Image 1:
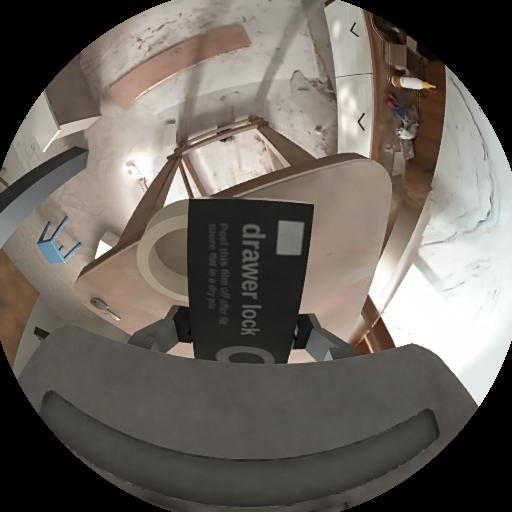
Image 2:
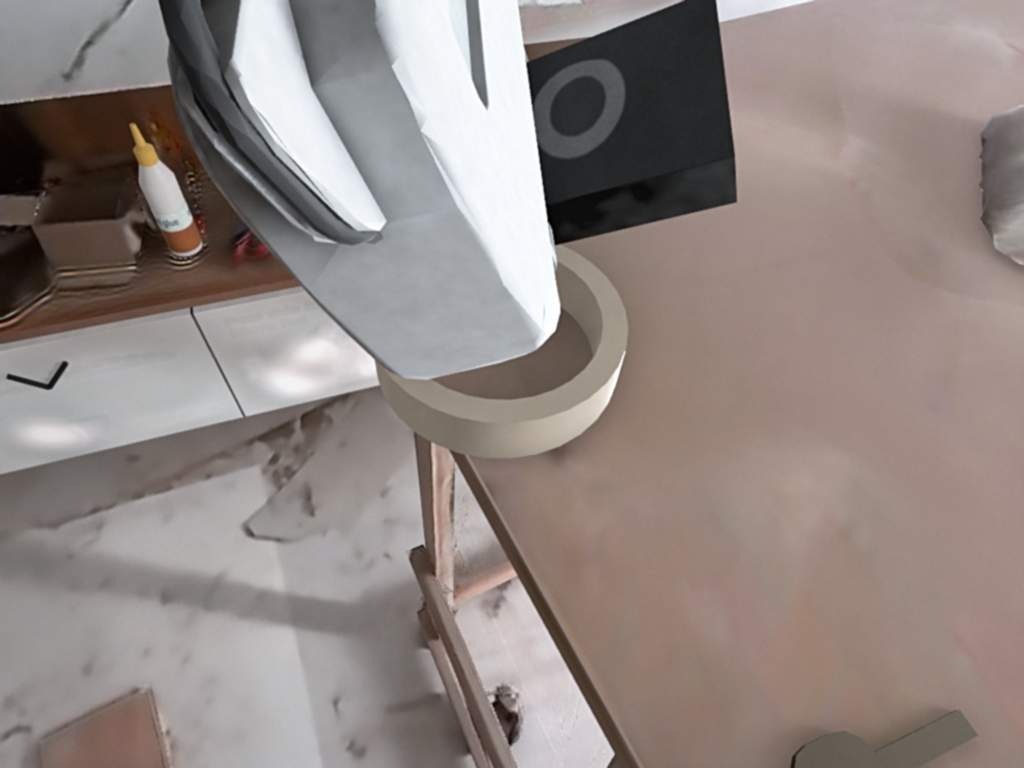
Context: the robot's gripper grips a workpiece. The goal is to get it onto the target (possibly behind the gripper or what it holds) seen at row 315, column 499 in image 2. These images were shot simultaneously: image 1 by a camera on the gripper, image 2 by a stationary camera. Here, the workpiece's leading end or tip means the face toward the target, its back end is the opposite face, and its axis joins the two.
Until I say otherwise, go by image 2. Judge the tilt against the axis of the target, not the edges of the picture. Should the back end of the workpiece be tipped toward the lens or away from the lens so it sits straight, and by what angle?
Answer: Away from the lens, 13.6°
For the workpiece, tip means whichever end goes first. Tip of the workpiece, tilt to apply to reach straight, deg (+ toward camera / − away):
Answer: 13.6°
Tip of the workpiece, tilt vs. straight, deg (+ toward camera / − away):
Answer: -13.6°
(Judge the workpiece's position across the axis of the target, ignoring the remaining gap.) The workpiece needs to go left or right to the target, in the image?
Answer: Left
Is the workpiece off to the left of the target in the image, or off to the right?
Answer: It's off to the right.
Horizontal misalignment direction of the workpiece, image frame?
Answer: right
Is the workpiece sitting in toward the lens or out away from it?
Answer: out
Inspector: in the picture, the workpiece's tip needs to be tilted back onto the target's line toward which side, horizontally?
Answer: Left
